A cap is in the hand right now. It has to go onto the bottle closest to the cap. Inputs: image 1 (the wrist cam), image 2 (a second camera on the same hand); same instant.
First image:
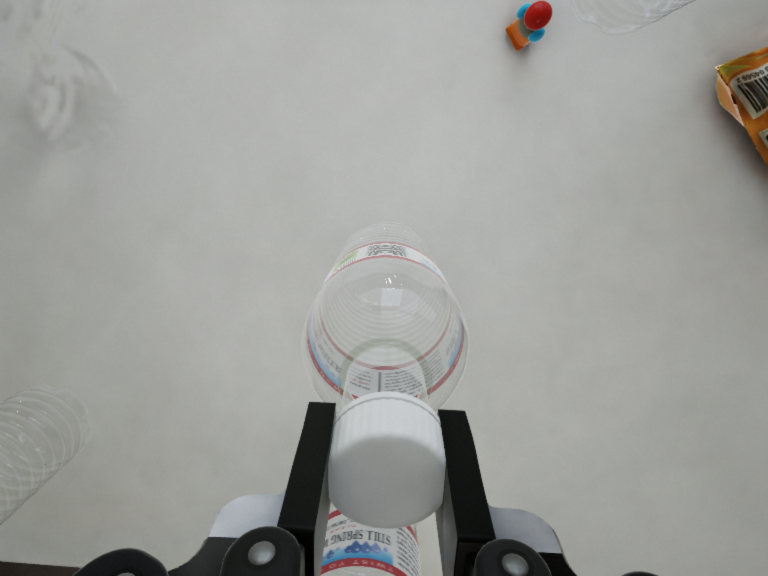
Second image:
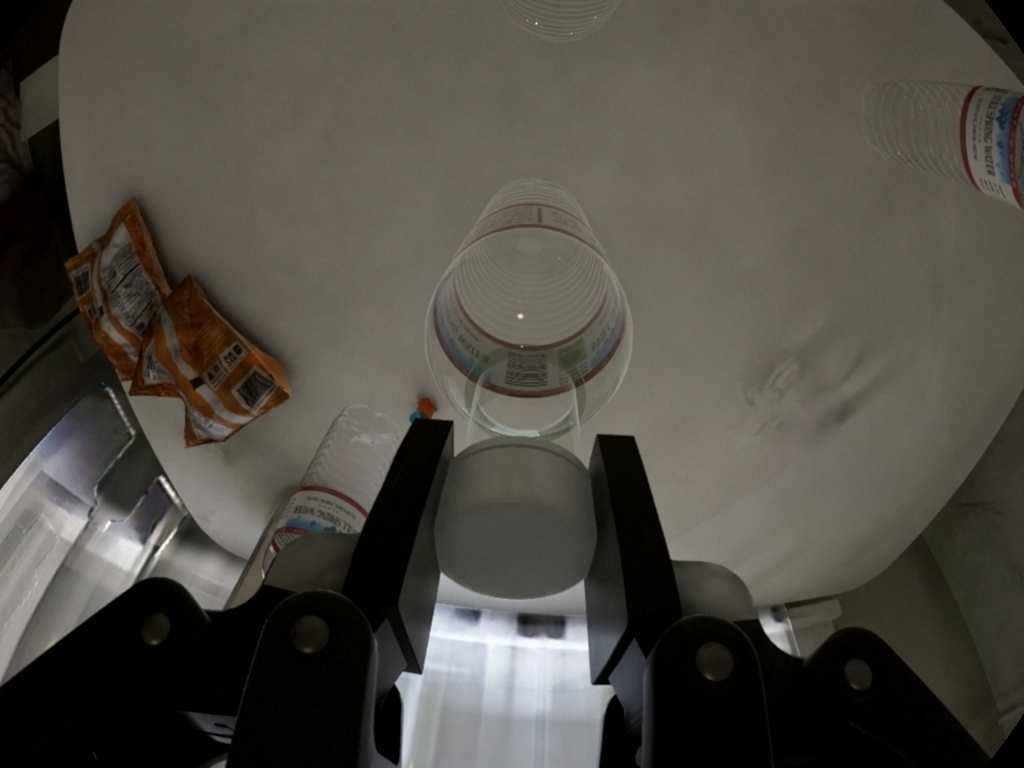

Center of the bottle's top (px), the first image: x=385, y=383
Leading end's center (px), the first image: x=387, y=439
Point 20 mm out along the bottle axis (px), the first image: x=384, y=418
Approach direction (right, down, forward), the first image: [0.01, -0.26, 0.97]
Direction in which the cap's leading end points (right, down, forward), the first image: [0.01, -0.35, 0.94]
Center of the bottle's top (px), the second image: x=525, y=400
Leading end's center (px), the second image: x=516, y=496
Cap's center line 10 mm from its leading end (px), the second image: x=514, y=536
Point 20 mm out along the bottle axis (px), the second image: x=522, y=459
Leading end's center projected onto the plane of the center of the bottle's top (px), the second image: x=522, y=400
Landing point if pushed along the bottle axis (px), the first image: x=387, y=383
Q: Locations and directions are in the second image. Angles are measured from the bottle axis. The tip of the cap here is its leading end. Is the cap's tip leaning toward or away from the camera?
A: It's leaning away from the camera.
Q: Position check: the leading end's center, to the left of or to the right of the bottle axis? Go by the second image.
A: Left
